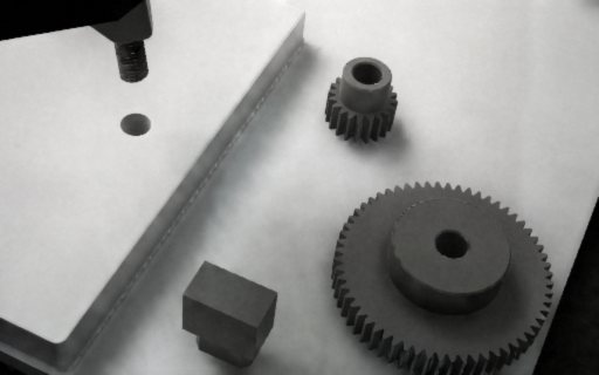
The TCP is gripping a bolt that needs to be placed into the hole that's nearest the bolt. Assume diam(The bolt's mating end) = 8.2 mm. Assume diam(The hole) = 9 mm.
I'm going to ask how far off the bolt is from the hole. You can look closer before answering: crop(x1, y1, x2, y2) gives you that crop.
crop(60, 10, 200, 150)
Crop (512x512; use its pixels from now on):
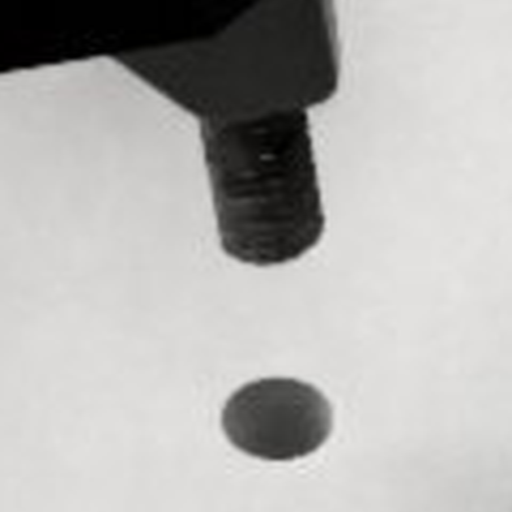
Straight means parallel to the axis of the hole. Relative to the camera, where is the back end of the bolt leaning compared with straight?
Away from the camera
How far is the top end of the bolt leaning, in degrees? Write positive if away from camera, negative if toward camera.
+4°
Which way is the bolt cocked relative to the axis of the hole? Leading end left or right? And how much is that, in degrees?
Right, 6°
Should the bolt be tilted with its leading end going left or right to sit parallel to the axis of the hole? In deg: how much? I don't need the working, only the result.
Left, 6°
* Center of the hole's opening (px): [278, 417]
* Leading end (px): [272, 233]
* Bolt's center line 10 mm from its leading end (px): [255, 132]
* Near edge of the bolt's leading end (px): [273, 268]
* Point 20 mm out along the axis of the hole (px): [272, 242]
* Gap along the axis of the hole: 21.0 mm
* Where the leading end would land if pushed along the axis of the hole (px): [278, 418]
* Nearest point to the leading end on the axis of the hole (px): [272, 232]
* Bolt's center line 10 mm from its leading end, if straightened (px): [269, 138]
